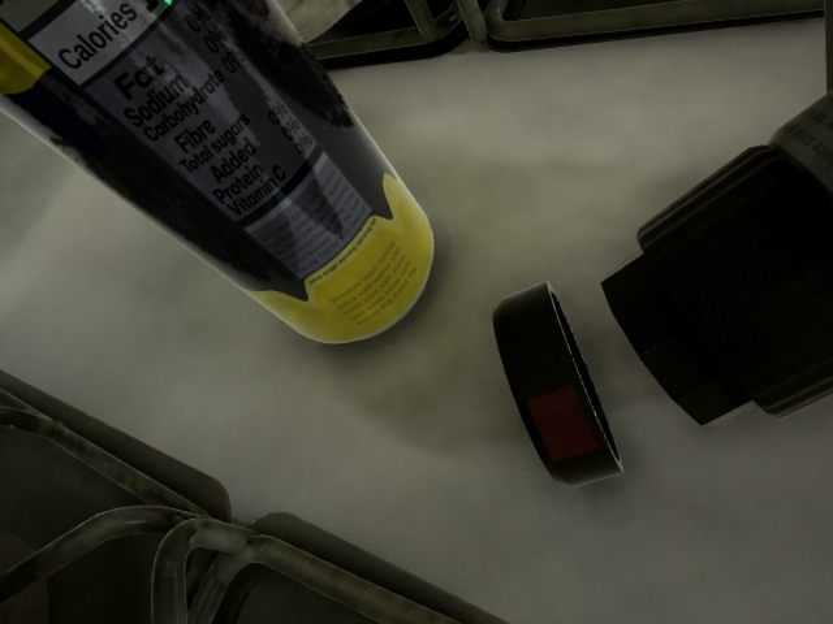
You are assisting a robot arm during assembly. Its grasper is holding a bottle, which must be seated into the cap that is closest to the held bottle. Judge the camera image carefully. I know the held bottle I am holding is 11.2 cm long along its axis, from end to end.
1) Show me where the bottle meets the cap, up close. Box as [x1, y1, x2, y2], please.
[373, 130, 833, 590]
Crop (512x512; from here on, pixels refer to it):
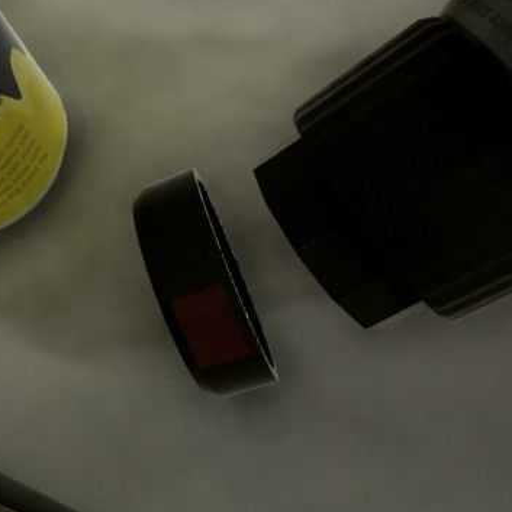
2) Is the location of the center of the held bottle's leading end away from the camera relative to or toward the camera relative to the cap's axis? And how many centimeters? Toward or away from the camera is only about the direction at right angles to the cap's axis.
Can't tell exactly from this view: probably between 1.3 cm toward and 1.0 cm away. I'd look again from closer, or from another side.
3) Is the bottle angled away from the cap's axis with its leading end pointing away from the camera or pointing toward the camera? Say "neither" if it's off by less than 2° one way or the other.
Away
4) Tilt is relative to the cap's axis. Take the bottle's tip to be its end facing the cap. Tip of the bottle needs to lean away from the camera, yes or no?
No
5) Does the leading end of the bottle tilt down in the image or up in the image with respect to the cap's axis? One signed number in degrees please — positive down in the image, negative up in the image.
12
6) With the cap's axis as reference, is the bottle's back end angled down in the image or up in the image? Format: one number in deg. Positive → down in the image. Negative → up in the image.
-12
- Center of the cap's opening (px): (235, 270)
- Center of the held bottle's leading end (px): (315, 241)
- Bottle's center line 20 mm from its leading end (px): (423, 177)
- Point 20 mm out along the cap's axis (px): (345, 232)
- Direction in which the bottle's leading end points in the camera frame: [-0.69, 0.55, 0.46]
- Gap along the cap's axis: 1.5 cm
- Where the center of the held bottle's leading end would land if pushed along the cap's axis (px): (234, 269)
